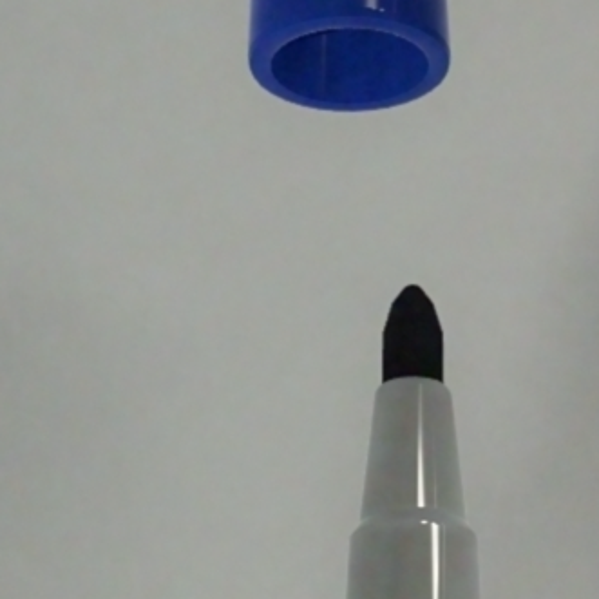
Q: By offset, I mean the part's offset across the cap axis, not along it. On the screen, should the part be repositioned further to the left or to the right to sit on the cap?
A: It should be repositioned further to the left.

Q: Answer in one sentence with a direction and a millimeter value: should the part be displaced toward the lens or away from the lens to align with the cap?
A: It should be displaced 12.0 mm toward the lens.

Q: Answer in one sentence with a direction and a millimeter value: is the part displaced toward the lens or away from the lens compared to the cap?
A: It is displaced 12.0 mm away from the lens.

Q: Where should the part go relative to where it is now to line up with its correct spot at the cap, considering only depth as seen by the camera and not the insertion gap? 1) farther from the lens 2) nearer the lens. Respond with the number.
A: 2

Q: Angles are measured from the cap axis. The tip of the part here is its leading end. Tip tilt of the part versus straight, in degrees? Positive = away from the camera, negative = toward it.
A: +9°

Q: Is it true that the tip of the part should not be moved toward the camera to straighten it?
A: No
